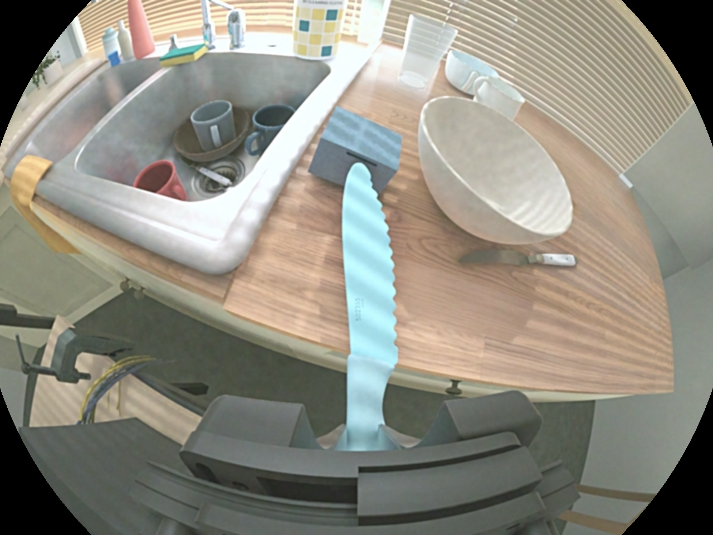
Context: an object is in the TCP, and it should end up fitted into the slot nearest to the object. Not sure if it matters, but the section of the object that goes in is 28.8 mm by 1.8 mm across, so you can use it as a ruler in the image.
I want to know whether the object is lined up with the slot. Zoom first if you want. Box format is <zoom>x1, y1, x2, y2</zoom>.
<zoom>230, 110, 400, 280</zoom>
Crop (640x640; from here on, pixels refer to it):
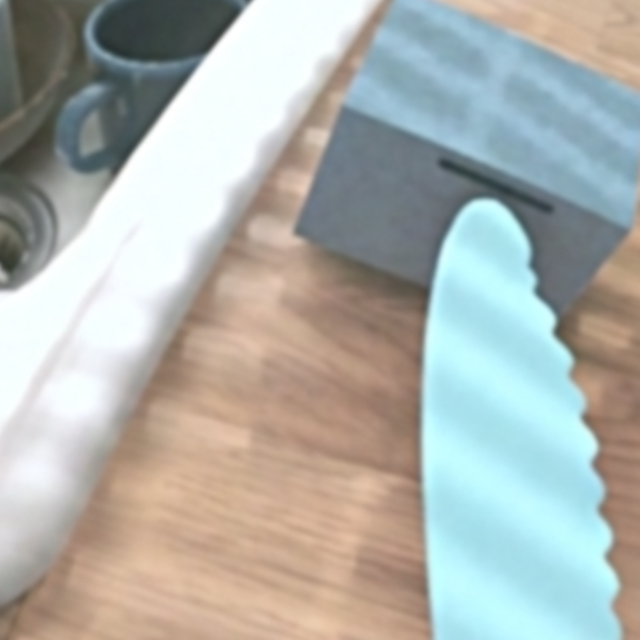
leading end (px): (489,201)
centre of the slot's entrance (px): (496,186)
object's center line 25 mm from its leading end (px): (493,283)
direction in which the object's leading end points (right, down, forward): [-0.02, -0.93, 0.36]
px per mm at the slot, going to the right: 4.2
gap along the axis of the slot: 5.8 mm
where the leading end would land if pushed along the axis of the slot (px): (494,186)
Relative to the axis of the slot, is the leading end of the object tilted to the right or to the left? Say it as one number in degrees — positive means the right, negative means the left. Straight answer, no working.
-12
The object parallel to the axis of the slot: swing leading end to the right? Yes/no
yes
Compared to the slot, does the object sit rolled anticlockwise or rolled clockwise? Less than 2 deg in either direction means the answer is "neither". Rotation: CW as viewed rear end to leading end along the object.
neither
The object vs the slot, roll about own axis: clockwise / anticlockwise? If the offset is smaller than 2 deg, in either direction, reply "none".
none
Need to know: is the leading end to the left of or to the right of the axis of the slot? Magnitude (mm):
0.5 mm left
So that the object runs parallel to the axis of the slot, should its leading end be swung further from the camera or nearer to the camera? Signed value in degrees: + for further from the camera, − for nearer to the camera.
2
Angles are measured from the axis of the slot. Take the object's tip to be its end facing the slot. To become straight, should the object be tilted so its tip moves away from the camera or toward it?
It should be tilted so its tip moves away from the camera.
